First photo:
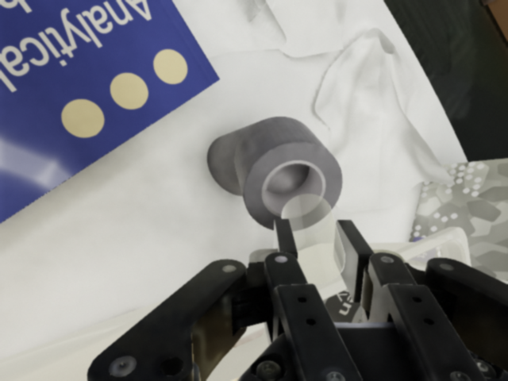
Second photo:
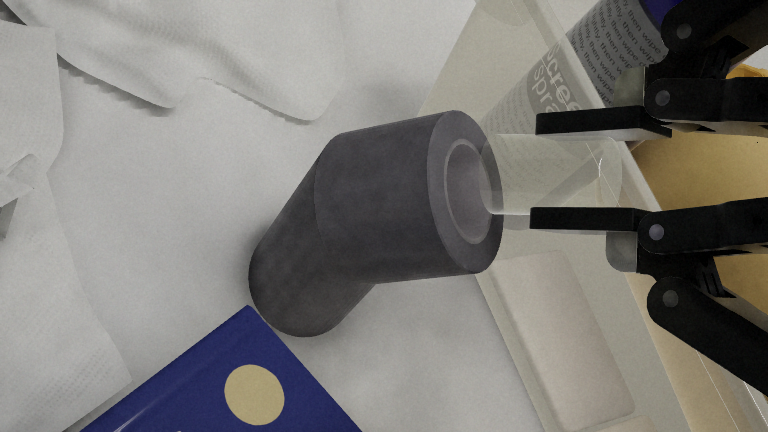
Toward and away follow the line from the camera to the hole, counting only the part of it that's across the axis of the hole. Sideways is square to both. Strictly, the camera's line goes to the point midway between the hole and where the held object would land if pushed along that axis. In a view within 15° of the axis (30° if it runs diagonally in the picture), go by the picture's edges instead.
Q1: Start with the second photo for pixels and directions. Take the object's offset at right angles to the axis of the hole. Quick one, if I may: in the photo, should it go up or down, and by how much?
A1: Down, 4.2 mm
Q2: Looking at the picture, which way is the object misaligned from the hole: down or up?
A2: Up
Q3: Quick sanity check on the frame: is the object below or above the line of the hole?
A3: Above
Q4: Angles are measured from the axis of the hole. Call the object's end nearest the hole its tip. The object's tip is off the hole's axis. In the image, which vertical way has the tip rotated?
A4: Up
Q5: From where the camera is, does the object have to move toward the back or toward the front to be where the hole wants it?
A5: front
